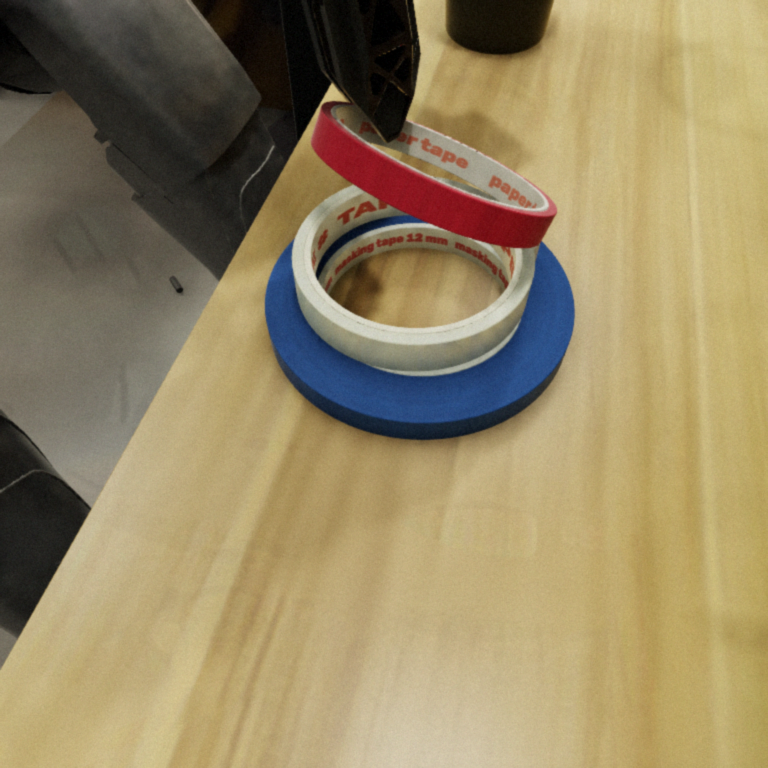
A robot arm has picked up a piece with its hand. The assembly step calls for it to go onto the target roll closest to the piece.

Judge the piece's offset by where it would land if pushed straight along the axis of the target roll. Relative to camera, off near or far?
Far

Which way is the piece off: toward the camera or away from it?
Away from the camera, 5.8 mm.

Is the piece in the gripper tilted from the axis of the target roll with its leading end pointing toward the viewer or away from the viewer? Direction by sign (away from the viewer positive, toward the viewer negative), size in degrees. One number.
-23

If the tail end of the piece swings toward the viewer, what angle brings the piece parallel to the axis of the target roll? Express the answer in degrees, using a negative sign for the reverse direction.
23

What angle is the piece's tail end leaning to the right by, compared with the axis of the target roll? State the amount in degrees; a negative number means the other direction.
20

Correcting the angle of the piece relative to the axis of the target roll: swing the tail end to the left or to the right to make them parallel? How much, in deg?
left, 20°

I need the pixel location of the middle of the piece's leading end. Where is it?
(428, 187)

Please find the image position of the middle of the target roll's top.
(416, 249)

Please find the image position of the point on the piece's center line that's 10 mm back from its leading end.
(440, 159)

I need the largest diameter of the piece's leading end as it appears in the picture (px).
252 px

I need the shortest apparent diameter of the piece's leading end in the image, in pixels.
58 px

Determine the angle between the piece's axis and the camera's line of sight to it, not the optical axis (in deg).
77°

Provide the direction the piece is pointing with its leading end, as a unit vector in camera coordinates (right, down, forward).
[-0.37, 0.78, 0.50]

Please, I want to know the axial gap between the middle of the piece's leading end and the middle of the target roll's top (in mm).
23.2 mm

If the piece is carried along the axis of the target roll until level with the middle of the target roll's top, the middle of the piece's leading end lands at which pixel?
(425, 238)

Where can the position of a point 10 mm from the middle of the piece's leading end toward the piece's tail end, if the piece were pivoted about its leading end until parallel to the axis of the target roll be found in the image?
(430, 162)

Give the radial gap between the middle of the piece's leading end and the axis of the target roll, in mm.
6.6 mm
